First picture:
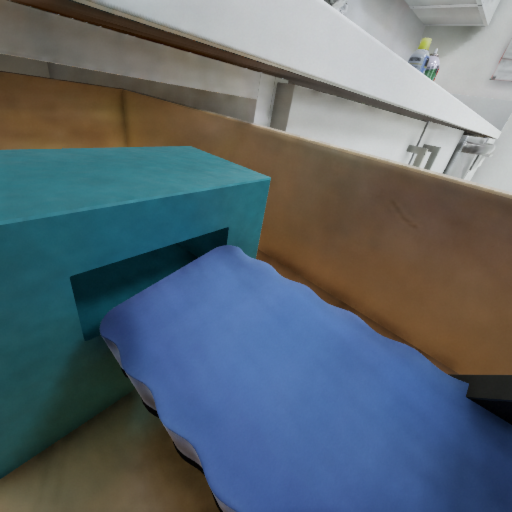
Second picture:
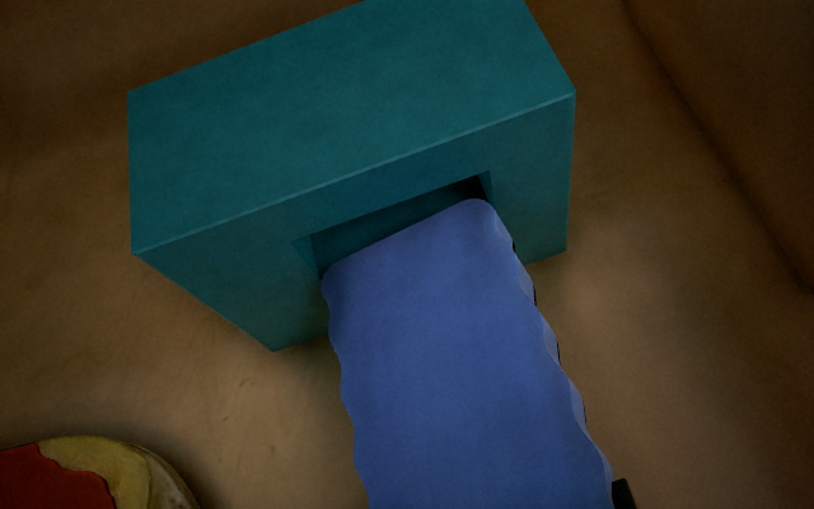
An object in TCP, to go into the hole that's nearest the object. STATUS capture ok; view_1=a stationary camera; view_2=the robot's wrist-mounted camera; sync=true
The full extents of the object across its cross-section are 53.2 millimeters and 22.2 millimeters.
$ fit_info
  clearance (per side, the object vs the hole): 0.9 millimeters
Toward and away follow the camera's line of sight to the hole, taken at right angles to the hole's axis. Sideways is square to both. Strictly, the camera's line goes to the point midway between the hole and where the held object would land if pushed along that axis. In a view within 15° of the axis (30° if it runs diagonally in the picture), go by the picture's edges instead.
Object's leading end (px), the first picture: (174, 295)
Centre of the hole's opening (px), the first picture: (167, 276)
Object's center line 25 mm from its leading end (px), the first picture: (220, 336)
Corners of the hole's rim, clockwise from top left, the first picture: (67, 277), (228, 226), (223, 276), (85, 342)
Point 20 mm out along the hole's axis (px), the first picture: (204, 308)
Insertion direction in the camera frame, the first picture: [-0.74, -0.45, 0.50]
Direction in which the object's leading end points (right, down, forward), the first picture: [-0.74, -0.43, 0.52]
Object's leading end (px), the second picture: (412, 246)
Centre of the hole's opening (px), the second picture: (398, 229)
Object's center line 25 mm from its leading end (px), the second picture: (436, 324)
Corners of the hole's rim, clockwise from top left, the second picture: (287, 242), (489, 170), (496, 217), (320, 280)
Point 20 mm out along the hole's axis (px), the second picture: (417, 292)
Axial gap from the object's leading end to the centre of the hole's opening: 2 mm
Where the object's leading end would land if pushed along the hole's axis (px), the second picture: (410, 241)
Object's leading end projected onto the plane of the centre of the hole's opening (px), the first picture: (171, 293)
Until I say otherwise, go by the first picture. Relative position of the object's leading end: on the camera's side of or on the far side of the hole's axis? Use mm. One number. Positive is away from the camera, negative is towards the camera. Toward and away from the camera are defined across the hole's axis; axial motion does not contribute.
8
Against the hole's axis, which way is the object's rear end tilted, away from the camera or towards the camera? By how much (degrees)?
1 degree towards
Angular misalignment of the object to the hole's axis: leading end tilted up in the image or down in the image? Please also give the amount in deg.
1 degree down
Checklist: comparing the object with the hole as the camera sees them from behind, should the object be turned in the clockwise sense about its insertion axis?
Yes
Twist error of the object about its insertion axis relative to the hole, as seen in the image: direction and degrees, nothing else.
counterclockwise 11°
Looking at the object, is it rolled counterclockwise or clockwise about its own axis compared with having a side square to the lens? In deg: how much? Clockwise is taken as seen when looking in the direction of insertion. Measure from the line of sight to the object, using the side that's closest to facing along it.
21 degrees clockwise
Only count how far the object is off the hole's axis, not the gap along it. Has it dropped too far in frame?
Yes
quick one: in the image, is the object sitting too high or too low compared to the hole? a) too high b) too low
b
